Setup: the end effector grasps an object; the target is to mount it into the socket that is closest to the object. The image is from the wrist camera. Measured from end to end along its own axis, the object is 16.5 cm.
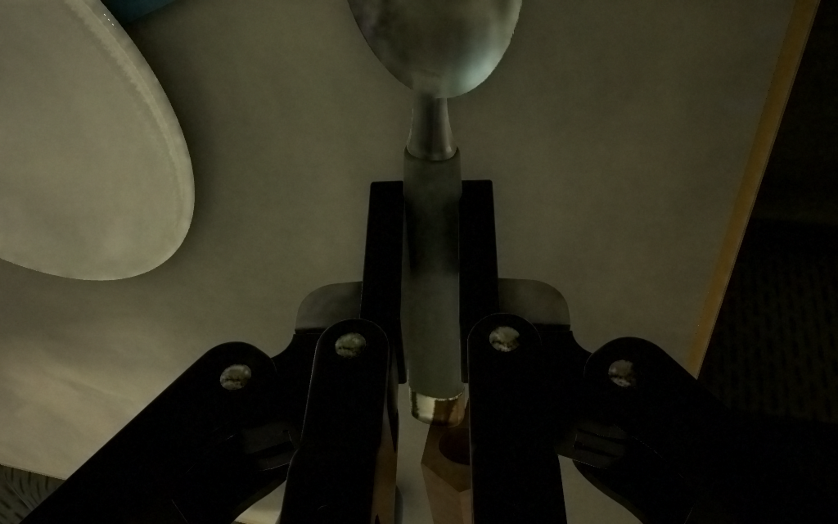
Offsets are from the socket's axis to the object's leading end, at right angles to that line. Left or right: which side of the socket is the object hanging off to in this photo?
left

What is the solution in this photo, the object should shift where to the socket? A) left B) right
B

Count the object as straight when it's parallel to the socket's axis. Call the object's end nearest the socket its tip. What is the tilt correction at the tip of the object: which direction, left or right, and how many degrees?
Right, 4°

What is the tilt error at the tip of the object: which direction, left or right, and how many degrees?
Left, 4°

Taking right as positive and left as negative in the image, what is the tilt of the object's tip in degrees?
-4°

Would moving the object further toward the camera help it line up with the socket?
Yes

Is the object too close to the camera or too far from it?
Too far

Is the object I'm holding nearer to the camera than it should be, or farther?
It's farther than it should be.

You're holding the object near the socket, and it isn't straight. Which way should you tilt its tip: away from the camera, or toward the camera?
toward

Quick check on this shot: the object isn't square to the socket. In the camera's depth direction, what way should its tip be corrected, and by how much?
Toward the camera, 3°

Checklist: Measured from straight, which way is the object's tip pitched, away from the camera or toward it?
The tip is pitched 3° away from the camera.
